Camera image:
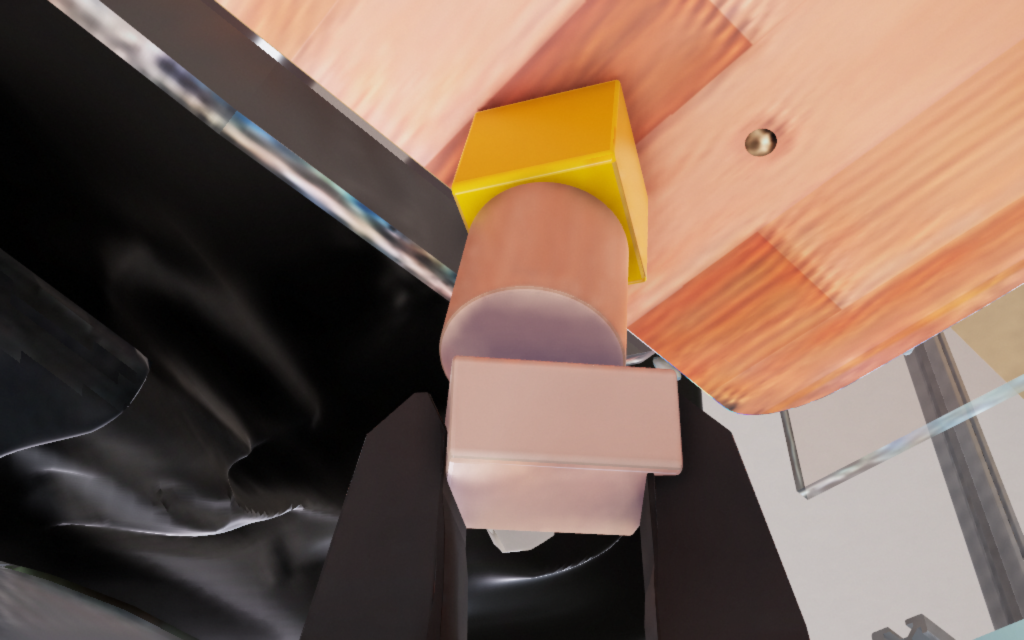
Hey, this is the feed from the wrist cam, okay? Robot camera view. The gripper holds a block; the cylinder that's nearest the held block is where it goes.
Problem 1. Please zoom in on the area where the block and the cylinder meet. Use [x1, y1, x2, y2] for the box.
[330, 190, 750, 610]
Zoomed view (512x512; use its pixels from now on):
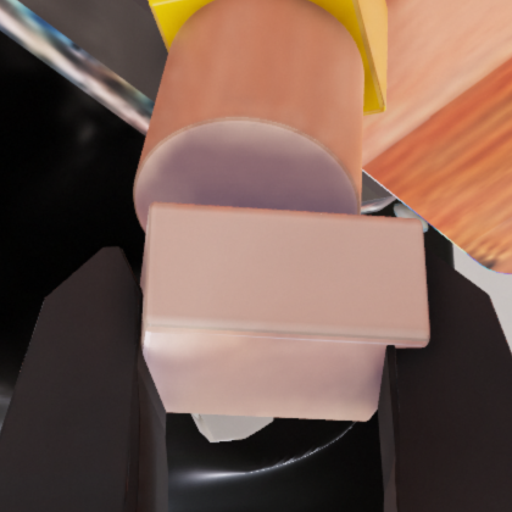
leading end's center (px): (268, 262)
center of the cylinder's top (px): (245, 210)
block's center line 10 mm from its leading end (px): (268, 342)
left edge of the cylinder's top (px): (131, 194)
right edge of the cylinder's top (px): (360, 225)
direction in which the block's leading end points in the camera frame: [0.02, -0.87, 0.50]
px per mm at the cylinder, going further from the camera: 5.8
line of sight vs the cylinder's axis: 42 degrees
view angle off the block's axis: 65 degrees
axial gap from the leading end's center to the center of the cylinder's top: 9 mm
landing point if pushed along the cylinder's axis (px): (274, 209)
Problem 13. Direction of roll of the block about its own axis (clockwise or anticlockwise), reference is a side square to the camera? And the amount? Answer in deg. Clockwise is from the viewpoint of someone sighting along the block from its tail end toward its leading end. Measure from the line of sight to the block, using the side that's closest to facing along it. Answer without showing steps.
clockwise, 8 degrees
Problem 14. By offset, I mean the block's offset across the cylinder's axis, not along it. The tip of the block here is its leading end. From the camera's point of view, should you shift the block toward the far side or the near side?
The far side
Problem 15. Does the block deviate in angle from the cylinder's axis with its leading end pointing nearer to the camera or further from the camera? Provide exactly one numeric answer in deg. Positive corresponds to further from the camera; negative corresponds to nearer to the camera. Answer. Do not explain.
-20
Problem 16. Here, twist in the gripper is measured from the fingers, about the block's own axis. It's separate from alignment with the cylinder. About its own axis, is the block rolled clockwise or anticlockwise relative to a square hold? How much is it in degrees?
clockwise, 11 degrees
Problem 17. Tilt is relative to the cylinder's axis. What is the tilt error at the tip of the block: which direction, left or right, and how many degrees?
Left, 7°
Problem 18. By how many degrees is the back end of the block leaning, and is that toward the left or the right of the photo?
7°, toward the right.
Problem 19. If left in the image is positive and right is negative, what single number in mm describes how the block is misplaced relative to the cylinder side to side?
-4 mm
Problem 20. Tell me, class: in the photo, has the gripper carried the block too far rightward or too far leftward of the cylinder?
It has carried it too far rightward.
